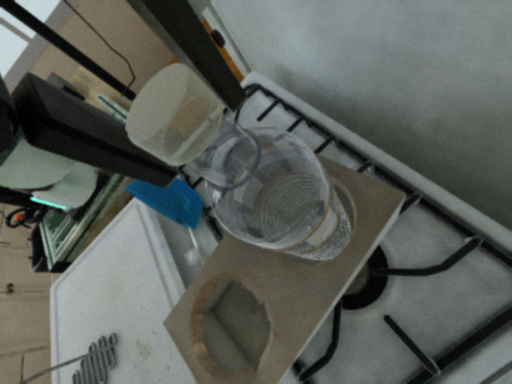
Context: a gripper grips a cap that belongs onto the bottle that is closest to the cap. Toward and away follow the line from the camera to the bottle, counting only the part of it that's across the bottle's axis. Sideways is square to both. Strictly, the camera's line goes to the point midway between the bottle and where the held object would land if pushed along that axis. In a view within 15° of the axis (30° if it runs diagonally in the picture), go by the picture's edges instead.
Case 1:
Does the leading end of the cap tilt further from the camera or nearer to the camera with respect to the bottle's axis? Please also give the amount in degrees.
2.6° nearer
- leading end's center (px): (189, 128)
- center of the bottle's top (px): (213, 145)
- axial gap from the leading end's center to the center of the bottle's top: 12 mm
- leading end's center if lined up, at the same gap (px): (191, 127)
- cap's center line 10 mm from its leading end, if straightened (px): (164, 108)
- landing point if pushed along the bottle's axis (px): (211, 145)
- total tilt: 2.6°
